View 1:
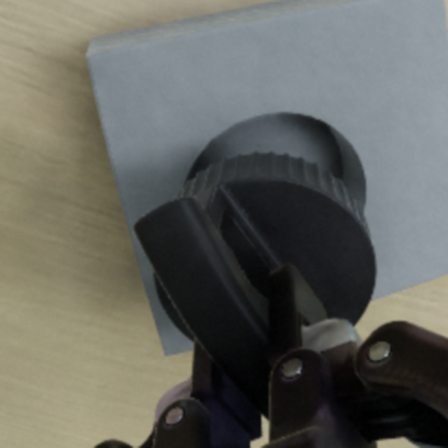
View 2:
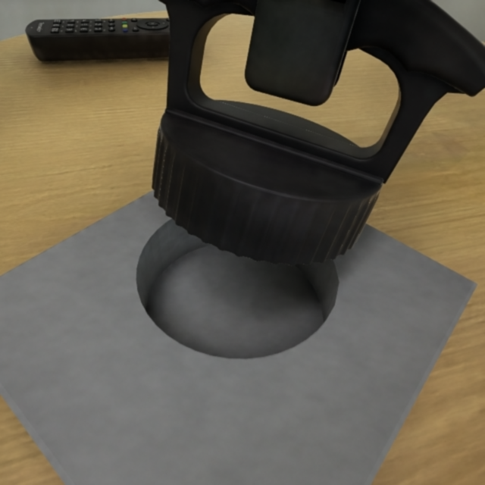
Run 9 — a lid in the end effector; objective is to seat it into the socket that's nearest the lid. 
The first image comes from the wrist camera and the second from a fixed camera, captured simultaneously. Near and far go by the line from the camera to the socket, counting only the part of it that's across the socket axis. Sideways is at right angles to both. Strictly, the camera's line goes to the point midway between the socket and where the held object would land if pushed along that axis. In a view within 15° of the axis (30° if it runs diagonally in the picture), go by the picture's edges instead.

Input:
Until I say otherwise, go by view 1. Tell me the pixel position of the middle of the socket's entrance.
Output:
[276, 205]
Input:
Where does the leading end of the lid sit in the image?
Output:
[265, 247]
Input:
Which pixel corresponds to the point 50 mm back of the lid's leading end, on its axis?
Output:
[264, 339]
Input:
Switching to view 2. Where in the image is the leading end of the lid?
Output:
[257, 198]
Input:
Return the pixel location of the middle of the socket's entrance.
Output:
[238, 266]
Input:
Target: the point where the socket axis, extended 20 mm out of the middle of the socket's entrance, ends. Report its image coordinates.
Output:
[242, 226]
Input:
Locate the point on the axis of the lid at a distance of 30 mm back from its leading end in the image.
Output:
[284, 108]
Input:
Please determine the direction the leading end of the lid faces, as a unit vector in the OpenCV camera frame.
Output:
[-0.23, 0.79, 0.57]
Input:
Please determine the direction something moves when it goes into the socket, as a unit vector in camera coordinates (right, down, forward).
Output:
[-0.06, 0.69, 0.72]
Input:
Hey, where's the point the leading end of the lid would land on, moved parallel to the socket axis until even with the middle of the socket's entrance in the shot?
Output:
[252, 246]
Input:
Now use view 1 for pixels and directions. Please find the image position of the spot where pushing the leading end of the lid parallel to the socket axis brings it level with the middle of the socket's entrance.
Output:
[249, 219]
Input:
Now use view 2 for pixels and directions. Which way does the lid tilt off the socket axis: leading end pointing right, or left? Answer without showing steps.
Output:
Left
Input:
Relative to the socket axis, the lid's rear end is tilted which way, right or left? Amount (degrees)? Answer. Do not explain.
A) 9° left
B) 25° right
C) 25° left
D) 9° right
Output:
D
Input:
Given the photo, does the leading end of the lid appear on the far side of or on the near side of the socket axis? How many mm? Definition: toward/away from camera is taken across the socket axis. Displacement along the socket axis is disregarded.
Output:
Far side, 10.2 mm
